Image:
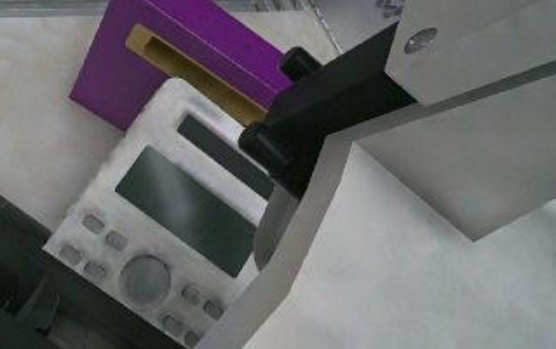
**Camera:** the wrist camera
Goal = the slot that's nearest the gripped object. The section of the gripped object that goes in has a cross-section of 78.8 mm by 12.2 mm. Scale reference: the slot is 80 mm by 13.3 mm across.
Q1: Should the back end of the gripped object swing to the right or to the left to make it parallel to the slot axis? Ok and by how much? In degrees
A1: right, 15 degrees

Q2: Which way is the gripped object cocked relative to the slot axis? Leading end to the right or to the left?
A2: right

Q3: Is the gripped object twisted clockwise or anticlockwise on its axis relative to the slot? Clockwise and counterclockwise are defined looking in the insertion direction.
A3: anticlockwise

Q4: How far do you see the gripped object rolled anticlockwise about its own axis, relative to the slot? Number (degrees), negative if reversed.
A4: 2

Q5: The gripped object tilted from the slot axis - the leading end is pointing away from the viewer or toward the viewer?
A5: toward

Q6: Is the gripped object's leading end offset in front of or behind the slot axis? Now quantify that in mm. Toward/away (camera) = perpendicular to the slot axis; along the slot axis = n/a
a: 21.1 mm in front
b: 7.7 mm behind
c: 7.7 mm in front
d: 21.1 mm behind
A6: b

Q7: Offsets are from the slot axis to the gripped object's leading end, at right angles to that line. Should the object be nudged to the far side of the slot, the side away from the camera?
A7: No
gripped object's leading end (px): (241, 129)
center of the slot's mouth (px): (223, 96)
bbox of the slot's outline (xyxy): [140, 34, 304, 148]
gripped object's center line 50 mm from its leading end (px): (175, 227)
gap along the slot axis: 8.4 mm
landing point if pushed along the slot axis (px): (245, 115)
